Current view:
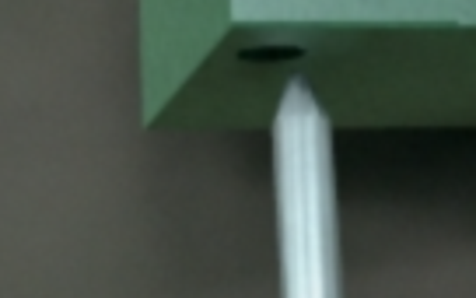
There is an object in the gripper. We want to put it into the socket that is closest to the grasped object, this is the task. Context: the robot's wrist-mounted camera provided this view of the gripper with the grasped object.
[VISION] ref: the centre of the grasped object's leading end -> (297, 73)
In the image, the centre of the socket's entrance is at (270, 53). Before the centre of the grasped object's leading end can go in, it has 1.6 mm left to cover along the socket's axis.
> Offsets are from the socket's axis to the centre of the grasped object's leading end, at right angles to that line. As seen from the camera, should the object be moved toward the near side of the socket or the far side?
near
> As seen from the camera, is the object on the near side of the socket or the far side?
far
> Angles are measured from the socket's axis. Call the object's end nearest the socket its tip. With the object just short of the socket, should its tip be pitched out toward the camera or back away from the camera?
Out toward the camera
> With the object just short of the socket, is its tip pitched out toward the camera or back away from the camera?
Back away from the camera
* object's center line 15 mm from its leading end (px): (305, 185)
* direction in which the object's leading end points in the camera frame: [-0.04, -0.90, 0.42]
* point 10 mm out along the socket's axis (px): (274, 132)
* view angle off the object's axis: 68.7°
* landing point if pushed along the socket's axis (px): (297, 61)
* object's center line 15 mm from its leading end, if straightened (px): (304, 189)
